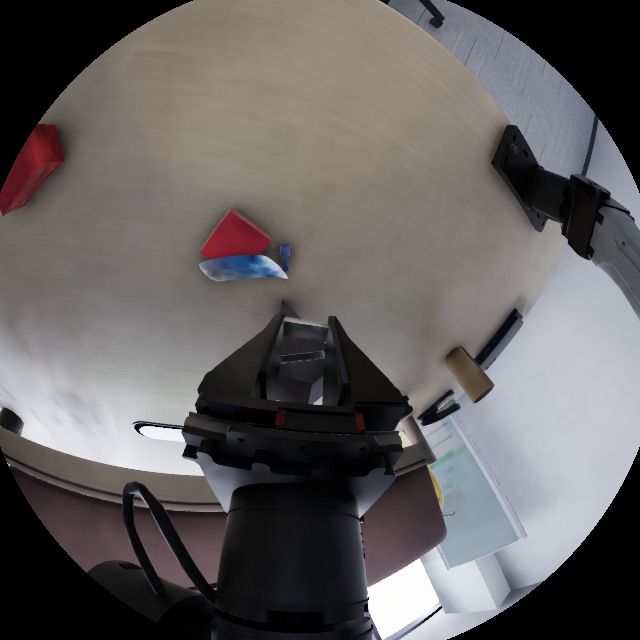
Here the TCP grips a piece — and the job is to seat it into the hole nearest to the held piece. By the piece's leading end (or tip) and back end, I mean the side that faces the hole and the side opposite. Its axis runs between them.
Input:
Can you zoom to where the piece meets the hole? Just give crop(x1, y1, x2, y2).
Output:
crop(260, 280, 360, 380)
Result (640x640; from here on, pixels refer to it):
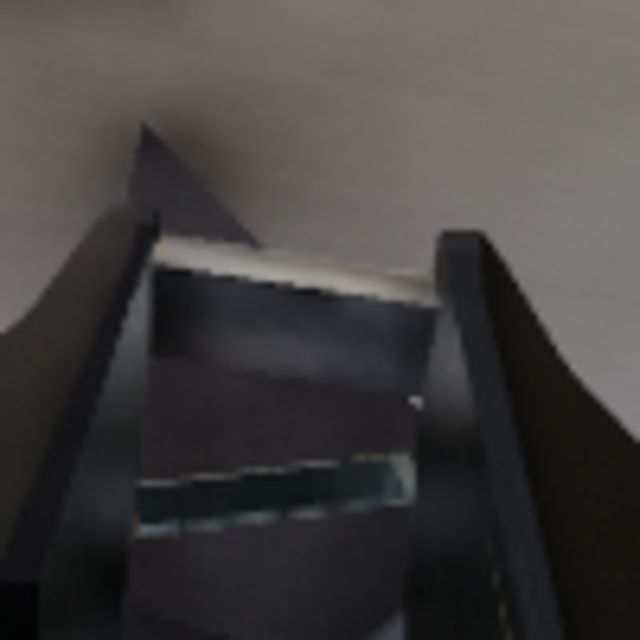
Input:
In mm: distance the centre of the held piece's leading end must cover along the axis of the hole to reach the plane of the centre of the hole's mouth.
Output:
20 mm
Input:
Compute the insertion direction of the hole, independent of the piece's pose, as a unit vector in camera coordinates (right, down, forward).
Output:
[-0.14, 0.79, 0.60]
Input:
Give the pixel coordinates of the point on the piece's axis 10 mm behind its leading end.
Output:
(300, 279)
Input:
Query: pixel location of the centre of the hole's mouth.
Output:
(270, 494)
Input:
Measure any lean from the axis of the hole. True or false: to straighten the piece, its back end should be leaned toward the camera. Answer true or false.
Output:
true
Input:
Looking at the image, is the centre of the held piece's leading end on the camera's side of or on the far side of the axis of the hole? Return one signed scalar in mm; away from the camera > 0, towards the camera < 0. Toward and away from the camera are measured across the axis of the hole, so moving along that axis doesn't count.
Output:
0
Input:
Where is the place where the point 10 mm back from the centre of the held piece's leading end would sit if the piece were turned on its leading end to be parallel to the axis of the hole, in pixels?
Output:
(299, 286)
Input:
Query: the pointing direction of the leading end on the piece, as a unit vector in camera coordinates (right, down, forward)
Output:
[-0.14, 0.85, 0.50]
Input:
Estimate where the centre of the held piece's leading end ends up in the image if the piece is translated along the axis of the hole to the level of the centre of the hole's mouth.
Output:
(271, 494)
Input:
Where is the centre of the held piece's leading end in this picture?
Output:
(289, 360)
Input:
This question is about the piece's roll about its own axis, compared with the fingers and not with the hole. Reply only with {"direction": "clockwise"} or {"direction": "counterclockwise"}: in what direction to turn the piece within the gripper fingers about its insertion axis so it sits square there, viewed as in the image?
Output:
{"direction": "counterclockwise"}
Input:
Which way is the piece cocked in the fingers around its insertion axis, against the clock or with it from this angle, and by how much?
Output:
With the clock, 4°
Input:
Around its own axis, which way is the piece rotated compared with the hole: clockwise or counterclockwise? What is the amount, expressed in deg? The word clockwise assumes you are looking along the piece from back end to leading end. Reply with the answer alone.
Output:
22° clockwise
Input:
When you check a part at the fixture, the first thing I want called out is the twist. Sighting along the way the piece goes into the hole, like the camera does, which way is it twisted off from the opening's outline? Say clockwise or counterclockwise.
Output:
clockwise
